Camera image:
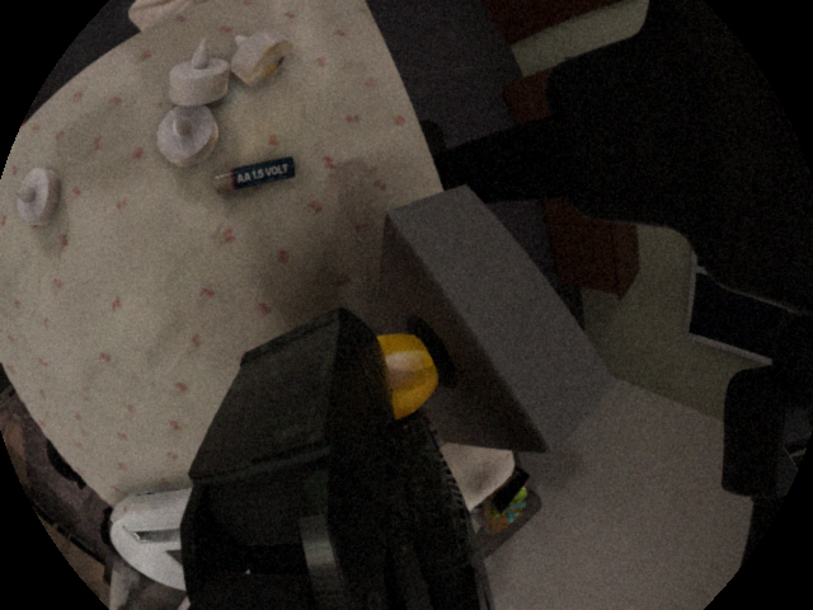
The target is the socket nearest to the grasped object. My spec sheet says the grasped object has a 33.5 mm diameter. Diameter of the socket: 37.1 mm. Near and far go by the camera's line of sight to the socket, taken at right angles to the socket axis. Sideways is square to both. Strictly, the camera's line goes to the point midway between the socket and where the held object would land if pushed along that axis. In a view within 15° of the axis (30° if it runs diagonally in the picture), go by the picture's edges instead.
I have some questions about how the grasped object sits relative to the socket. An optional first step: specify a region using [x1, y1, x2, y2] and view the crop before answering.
[350, 280, 530, 460]
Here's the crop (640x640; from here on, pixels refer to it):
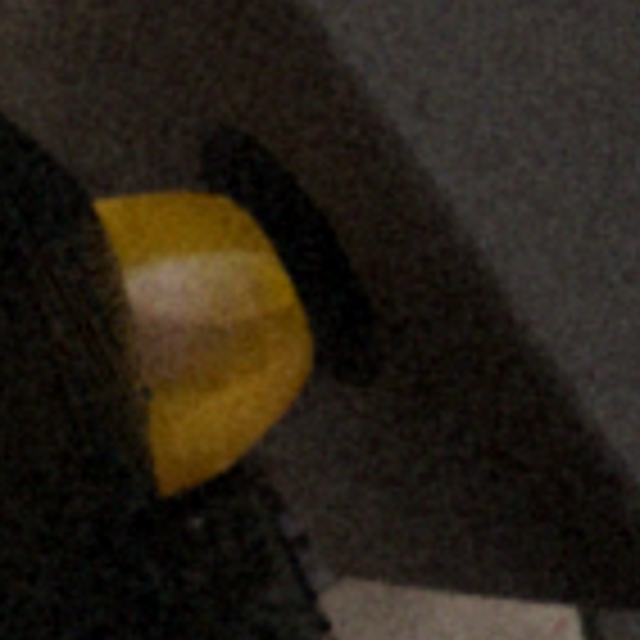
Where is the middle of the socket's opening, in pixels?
[284, 260]
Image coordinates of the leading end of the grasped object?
[287, 276]
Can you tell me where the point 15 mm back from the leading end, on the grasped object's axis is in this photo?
[165, 333]
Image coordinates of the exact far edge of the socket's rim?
[247, 283]
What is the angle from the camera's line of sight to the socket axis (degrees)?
72 deg
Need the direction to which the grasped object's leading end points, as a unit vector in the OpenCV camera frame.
[0.90, -0.43, 0.01]
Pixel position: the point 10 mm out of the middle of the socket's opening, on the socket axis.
[215, 301]
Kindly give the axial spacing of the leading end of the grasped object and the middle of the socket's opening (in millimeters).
4.0 mm
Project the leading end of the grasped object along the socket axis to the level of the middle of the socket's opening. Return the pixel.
[316, 258]
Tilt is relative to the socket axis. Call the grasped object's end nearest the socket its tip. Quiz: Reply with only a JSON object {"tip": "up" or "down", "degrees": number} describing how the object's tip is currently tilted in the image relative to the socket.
{"tip": "down", "degrees": 6}
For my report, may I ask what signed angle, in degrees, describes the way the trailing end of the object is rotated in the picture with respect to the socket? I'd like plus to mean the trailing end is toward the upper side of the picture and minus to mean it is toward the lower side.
+6°
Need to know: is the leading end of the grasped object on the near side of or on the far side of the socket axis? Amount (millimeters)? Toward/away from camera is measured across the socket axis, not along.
Near side, 10.0 mm
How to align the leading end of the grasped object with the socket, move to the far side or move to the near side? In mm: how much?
Far side, 10.0 mm
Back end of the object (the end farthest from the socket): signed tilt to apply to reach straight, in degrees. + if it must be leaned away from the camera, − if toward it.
-18°
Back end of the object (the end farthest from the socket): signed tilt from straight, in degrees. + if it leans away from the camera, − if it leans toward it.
18°
